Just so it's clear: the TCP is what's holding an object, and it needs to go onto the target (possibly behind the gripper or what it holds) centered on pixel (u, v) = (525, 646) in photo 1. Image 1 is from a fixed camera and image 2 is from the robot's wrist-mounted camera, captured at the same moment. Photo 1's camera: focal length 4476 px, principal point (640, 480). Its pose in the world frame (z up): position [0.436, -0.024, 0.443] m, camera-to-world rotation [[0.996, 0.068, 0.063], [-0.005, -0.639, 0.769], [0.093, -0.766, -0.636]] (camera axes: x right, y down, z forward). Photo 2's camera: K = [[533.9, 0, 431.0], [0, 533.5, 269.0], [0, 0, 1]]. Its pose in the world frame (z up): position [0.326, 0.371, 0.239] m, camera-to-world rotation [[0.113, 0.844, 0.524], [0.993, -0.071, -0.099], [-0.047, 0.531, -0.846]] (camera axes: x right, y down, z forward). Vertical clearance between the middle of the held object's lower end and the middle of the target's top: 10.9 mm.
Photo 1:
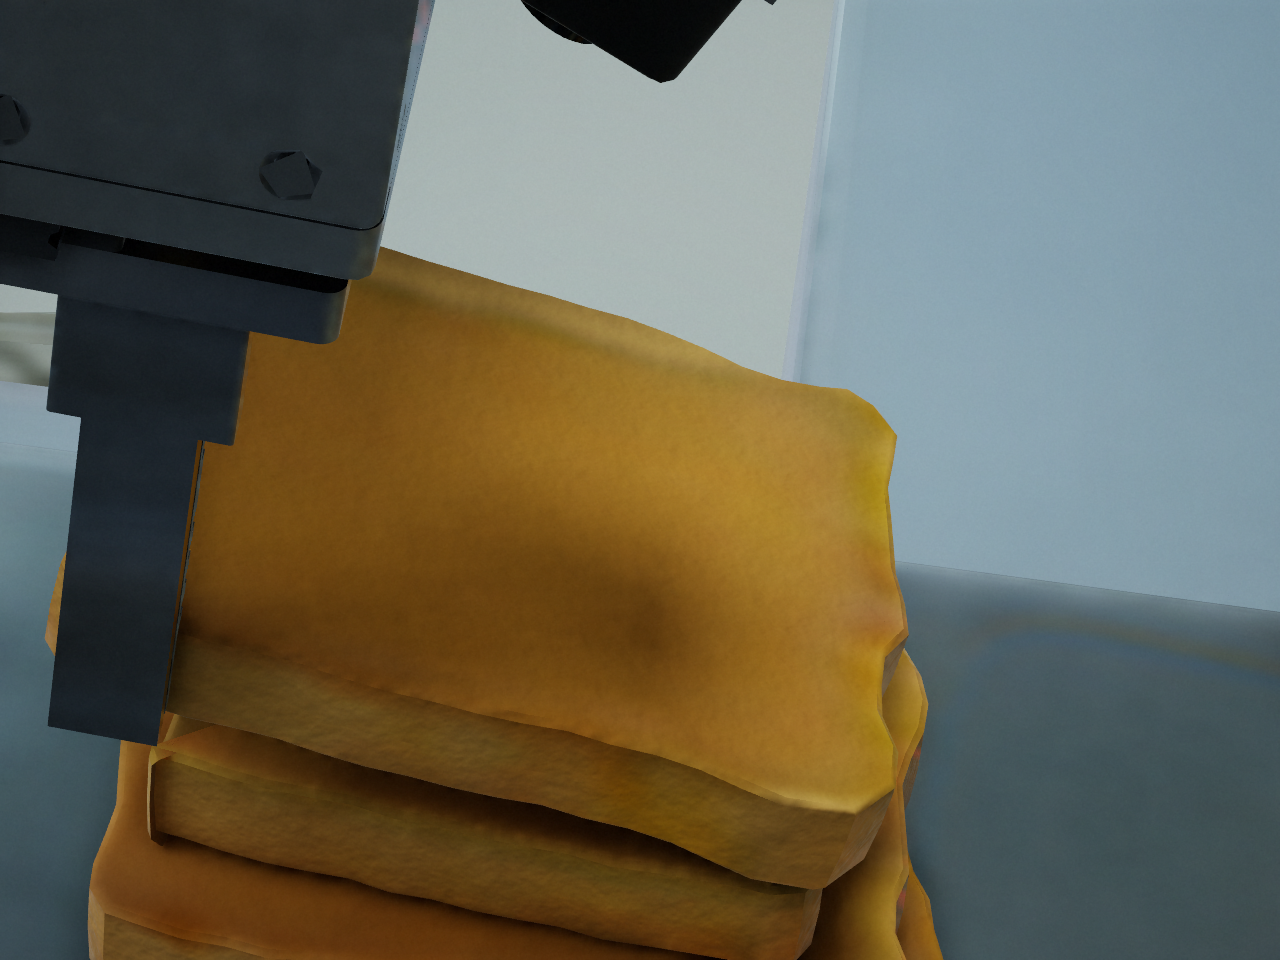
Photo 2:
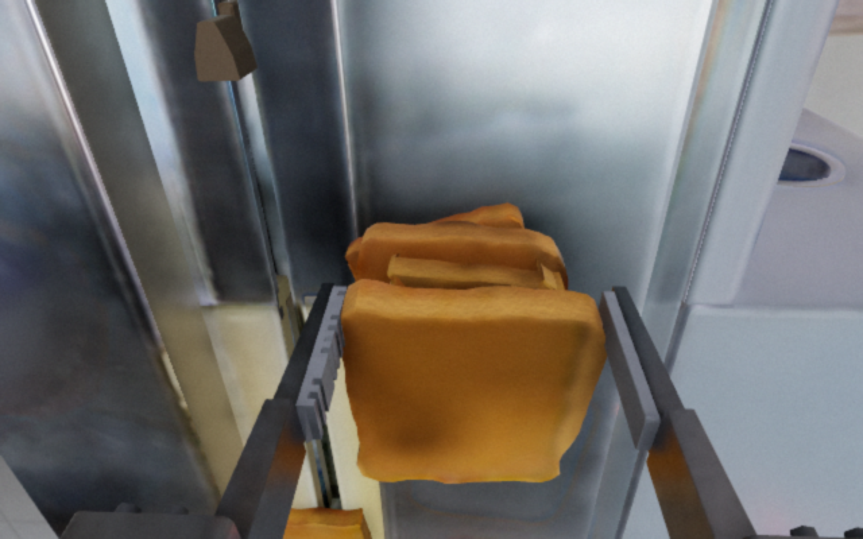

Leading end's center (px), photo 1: (498, 579)
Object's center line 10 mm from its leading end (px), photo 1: (519, 515)
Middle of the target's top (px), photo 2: (468, 367)
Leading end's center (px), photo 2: (465, 381)
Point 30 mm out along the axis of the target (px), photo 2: (470, 434)
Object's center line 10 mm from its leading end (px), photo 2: (465, 407)
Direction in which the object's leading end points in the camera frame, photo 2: [0.04, -0.66, 0.75]
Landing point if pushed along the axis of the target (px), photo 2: (465, 359)
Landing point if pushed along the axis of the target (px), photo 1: (491, 650)
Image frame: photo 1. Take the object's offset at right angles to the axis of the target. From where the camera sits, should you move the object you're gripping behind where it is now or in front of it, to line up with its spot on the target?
Behind
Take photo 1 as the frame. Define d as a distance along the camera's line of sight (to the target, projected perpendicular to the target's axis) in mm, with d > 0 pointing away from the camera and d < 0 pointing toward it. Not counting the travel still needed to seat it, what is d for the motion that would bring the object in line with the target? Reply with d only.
1
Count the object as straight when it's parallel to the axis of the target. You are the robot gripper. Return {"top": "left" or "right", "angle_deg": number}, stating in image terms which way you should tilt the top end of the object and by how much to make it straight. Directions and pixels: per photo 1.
{"top": "left", "angle_deg": 9}
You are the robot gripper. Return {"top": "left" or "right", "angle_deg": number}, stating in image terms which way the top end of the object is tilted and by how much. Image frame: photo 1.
{"top": "right", "angle_deg": 9}
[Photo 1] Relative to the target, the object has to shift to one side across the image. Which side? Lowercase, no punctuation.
right
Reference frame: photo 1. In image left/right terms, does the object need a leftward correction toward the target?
No
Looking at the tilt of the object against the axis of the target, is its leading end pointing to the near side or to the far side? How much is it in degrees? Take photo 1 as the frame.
0 degrees
